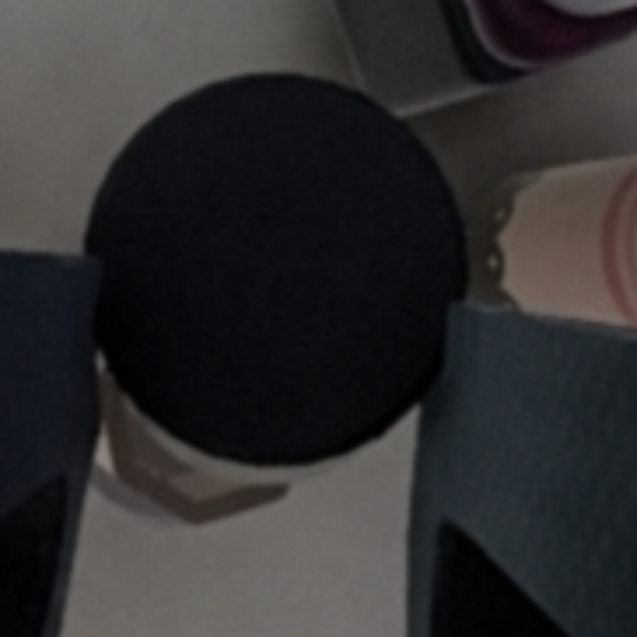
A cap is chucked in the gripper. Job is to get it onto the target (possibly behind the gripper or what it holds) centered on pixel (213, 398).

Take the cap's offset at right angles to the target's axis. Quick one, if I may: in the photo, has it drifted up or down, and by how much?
Up, 6 mm

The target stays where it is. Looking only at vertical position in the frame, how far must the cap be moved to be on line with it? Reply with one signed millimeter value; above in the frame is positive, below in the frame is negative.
-6 mm

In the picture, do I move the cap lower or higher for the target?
Move it lower in the picture.

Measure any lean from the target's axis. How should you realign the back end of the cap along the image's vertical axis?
Tilt it down

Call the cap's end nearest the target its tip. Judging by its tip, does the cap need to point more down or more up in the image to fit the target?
up

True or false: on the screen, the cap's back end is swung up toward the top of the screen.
True

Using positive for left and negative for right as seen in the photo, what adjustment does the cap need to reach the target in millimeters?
+1 mm

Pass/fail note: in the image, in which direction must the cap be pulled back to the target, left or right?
Left

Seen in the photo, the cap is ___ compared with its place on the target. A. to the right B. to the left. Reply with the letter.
A

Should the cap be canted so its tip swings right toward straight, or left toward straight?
Left

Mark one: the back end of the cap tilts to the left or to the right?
left
